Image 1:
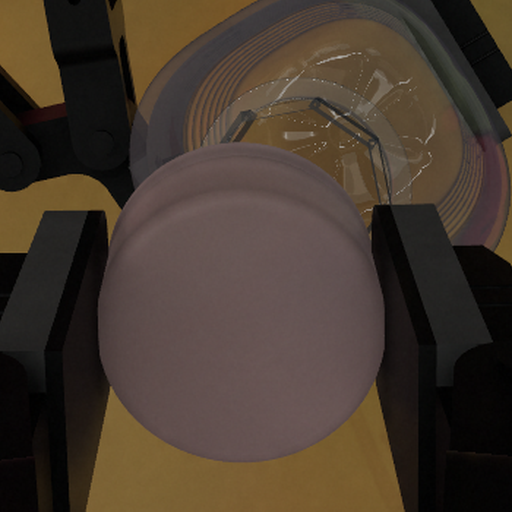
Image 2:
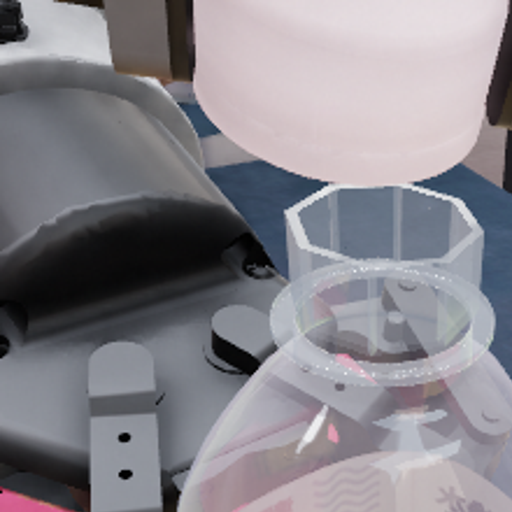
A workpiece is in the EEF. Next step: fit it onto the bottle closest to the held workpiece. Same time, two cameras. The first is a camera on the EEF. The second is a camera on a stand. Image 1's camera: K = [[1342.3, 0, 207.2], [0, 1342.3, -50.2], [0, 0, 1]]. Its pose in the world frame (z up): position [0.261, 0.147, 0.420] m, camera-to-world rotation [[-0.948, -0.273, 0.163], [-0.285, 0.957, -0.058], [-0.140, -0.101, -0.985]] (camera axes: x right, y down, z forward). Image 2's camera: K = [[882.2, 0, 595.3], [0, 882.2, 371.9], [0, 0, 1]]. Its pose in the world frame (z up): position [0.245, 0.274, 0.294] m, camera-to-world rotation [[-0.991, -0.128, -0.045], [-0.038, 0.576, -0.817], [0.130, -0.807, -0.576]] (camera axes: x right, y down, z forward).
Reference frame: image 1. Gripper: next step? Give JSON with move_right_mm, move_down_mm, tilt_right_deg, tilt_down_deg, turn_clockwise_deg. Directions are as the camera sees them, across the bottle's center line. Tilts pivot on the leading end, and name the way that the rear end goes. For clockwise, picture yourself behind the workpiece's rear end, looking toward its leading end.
{"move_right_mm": 5.1, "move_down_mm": -7.2, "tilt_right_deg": -7, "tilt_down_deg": -16, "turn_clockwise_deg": 0}
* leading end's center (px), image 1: (240, 269)
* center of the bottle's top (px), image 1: (294, 195)
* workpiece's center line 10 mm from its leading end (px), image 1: (240, 305)
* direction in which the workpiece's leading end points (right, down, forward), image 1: [0.02, -0.18, 0.98]
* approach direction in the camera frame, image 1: [0.14, 0.10, 0.98]
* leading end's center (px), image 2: (343, 93)
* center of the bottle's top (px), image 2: (386, 221)
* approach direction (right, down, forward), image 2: [-0.13, 0.81, 0.58]
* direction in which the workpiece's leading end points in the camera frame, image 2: [-0.30, 0.61, 0.73]
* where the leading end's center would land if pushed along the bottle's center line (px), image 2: (349, 246)
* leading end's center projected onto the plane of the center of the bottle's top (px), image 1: (257, 249)
